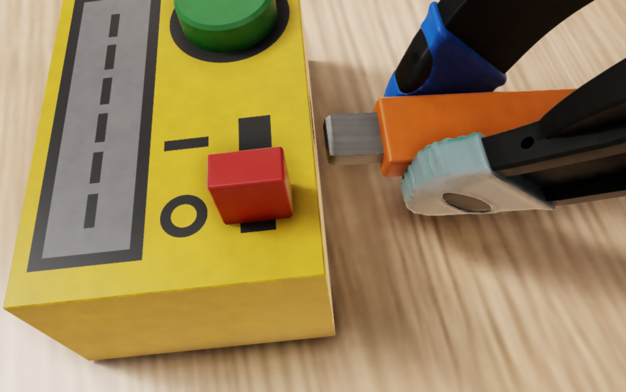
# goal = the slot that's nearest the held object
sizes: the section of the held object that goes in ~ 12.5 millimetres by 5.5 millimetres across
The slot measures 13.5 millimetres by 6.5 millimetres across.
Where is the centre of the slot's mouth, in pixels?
(311,118)

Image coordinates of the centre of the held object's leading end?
(325,140)

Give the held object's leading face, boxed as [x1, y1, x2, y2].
[322, 113, 329, 166]

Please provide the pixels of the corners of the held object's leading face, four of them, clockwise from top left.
(324,113), (329,157), (327,166), (322,124)

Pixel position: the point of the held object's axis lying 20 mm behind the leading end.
(400,136)

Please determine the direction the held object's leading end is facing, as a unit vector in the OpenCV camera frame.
[-0.99, 0.07, -0.12]

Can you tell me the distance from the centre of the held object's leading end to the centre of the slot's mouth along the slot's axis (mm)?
3

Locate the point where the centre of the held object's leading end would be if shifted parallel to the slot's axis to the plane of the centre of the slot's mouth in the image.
(313,141)

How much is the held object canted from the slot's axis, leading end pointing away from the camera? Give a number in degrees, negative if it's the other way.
-8

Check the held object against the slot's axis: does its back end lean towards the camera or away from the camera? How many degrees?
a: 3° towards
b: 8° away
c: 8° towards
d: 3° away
b

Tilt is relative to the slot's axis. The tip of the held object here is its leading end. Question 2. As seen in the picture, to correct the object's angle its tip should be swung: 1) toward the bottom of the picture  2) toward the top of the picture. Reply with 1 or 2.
1

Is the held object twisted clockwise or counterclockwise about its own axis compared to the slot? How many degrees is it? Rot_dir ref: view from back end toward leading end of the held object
8° counterclockwise

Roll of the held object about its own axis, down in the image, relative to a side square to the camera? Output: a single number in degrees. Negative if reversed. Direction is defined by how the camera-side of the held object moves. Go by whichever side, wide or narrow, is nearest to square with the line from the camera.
-27
